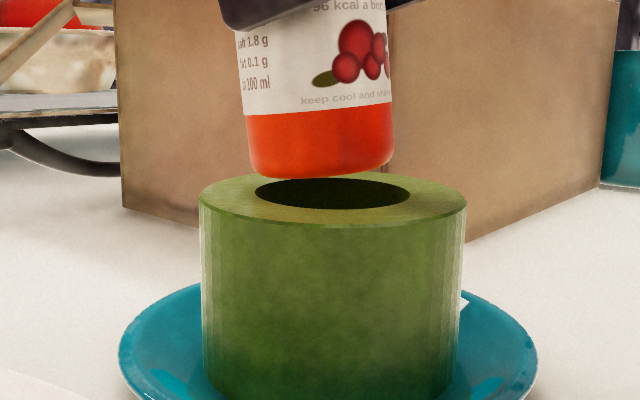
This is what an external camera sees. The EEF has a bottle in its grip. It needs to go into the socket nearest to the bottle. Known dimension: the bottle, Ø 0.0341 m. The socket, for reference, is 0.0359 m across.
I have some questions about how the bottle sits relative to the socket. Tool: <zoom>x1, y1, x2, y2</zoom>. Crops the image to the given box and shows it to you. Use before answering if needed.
<zoom>170, 0, 480, 310</zoom>
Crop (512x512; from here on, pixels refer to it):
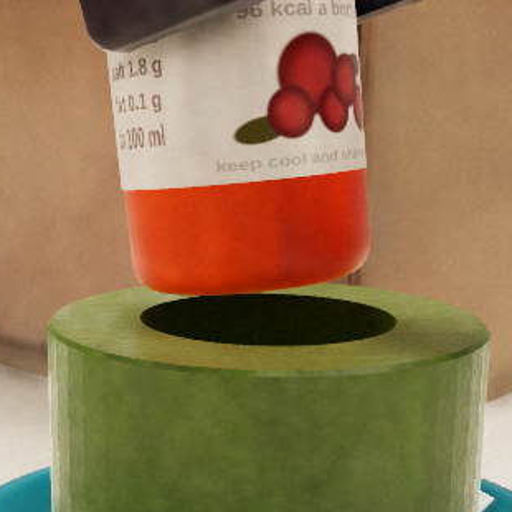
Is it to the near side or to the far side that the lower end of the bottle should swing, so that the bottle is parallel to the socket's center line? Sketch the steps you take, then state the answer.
If it were straight, the bottle would be seen about 80° from end-on
It's seen about 82° from end-on
Its back end leans 82 - 80 = 2° to the far side, so its lower end points to the near side
Final answer: Far side
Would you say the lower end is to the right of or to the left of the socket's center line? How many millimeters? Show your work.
Lower end at (253, 280), socket at (268, 316)
Gap along the axis ≈ 4.7 mm
Pushed straight in, it lands at (252, 312)
Its miss has a component of 15.9 px left
Scale that way ≈ 7.05 px/mm
Offset = 15.9 / 7.05 = 2.3 mm
Final answer: 2.3 mm left
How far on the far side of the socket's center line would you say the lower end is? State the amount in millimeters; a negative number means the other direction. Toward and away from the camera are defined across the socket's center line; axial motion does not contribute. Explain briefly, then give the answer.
Lower end at (253, 280), socket at (268, 316)
Gap along the axis ≈ 4.7 mm
Pushed straight in, it lands at (252, 312)
Its miss has a component of 4.0 px to the far side
Scale that way ≈ 1.42 px/mm
Offset = 4.0 / 1.42 = 2.8 mm
Final answer: 2.8
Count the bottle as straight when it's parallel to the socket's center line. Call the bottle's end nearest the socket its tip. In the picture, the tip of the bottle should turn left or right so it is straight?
left
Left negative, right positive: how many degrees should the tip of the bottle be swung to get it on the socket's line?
-6°
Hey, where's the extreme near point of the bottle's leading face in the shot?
(251, 296)
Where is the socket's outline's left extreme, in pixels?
(140, 314)
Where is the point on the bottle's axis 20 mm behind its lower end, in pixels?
(240, 137)
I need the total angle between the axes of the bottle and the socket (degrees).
6
